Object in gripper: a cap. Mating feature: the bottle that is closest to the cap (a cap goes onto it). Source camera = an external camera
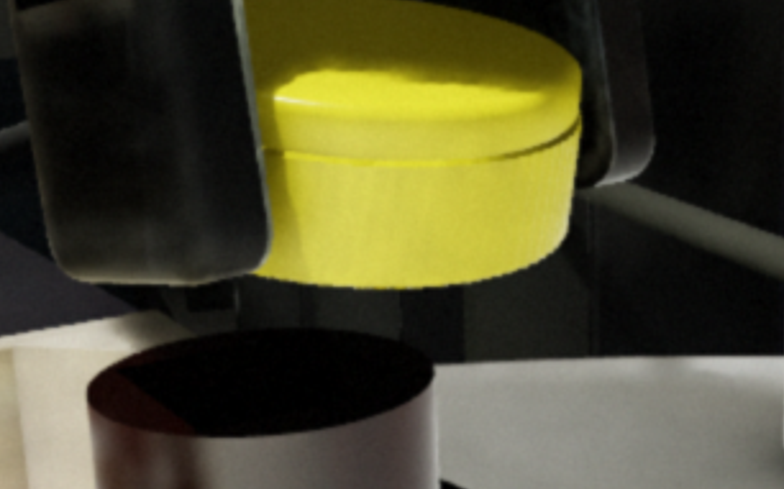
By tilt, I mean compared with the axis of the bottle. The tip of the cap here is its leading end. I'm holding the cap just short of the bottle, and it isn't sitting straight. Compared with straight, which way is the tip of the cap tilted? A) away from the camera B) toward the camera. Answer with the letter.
A
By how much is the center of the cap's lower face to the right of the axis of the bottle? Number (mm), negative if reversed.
+8.1
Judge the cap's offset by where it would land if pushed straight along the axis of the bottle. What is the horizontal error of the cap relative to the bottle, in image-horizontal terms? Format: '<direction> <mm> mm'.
right 8.1 mm
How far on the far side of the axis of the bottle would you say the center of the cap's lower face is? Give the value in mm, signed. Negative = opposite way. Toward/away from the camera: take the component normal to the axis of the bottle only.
-2.1
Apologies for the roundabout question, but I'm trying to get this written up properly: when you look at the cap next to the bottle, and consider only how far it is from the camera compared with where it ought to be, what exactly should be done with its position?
Move it farther from the camera
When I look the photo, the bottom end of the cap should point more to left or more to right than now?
right
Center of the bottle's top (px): (261, 377)
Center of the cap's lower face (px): (340, 201)
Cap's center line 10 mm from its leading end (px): (349, 91)
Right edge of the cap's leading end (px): (563, 214)
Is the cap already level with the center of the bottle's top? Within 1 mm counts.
No
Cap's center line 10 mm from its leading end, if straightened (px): (334, 88)
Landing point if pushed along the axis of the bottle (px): (349, 378)
